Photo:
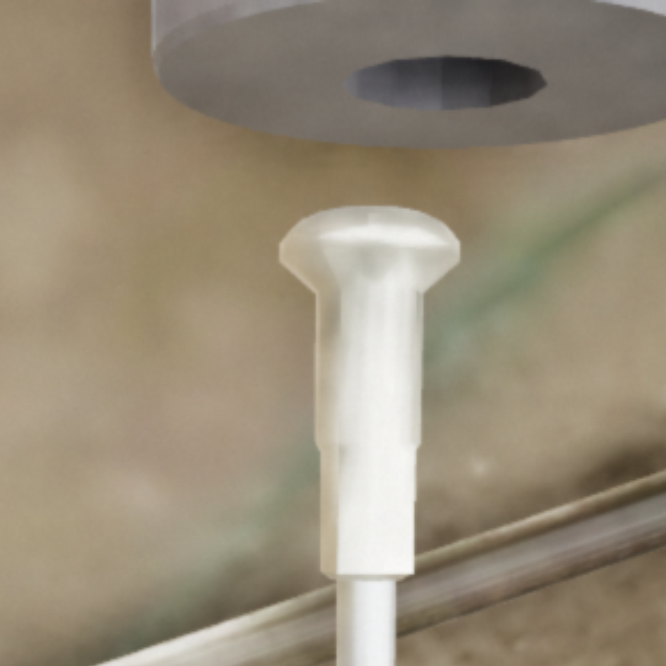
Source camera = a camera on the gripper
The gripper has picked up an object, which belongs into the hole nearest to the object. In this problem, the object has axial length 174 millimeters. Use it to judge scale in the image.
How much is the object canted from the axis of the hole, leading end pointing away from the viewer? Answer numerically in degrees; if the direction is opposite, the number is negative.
0.8
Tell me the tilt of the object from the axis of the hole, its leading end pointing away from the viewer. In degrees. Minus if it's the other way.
0.8
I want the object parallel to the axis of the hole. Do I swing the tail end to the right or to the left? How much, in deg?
left, 0.5°
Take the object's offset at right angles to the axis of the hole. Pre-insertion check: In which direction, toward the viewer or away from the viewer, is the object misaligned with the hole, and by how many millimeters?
Toward the viewer, 3 mm
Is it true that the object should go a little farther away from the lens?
Yes
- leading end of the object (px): [369, 212]
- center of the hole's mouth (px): [444, 84]
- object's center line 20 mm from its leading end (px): [366, 605]
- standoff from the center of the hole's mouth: 7 mm
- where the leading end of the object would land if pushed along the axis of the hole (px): [372, 67]
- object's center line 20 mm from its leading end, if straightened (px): [362, 605]
